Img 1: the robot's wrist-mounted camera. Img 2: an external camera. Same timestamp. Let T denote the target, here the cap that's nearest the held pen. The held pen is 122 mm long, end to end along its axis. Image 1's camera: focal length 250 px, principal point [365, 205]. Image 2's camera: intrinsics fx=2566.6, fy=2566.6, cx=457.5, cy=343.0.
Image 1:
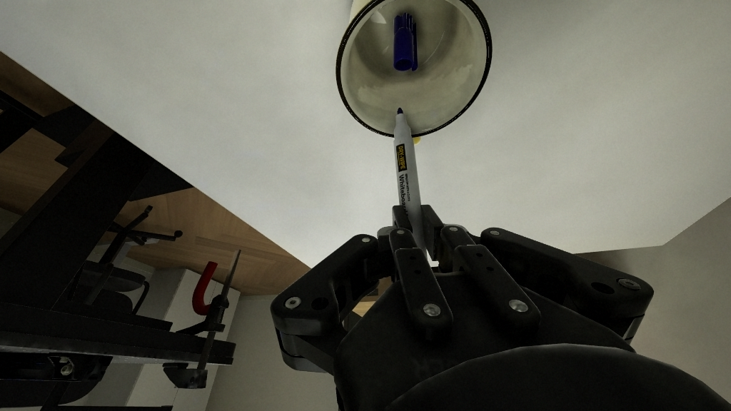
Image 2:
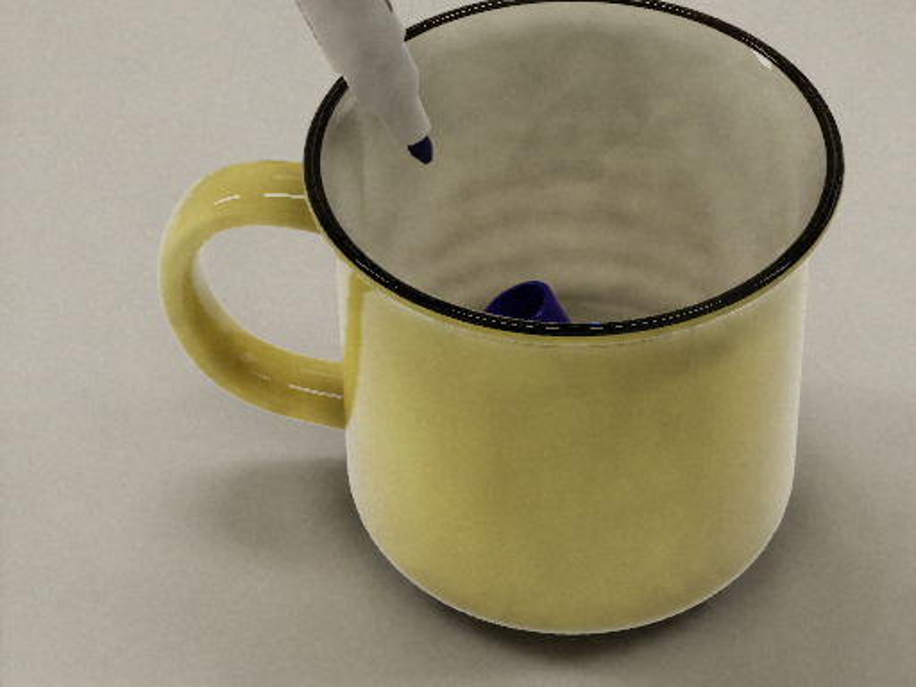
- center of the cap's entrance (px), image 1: [403, 64]
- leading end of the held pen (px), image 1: [399, 107]
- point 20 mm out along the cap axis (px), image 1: [403, 89]
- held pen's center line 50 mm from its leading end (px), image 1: [406, 168]
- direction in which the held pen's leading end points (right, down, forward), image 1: [-0.06, -0.97, 0.24]
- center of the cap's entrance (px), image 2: [514, 308]
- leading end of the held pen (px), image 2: [428, 162]
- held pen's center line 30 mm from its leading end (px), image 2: [363, 40]
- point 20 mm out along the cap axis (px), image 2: [463, 231]
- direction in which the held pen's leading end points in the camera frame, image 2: [0.38, 0.68, 0.62]
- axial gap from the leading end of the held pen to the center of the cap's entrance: 34.6 mm
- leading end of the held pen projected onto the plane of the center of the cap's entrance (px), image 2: [517, 297]
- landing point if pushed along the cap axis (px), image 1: [399, 65]
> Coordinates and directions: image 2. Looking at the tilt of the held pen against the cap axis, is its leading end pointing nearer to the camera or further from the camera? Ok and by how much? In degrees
further, 8 deg
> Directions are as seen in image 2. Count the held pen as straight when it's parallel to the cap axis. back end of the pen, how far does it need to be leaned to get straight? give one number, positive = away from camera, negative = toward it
+8°
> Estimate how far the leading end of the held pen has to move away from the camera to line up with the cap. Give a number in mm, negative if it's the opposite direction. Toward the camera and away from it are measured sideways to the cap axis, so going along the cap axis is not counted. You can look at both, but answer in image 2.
-2.8
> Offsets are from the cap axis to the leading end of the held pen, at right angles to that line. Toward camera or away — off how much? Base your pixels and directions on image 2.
2.8 mm away from the camera.
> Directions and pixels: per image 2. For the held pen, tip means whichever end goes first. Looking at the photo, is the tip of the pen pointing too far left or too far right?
It's pointing too far left.
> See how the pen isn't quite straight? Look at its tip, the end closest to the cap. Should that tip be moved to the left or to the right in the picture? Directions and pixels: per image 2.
Right
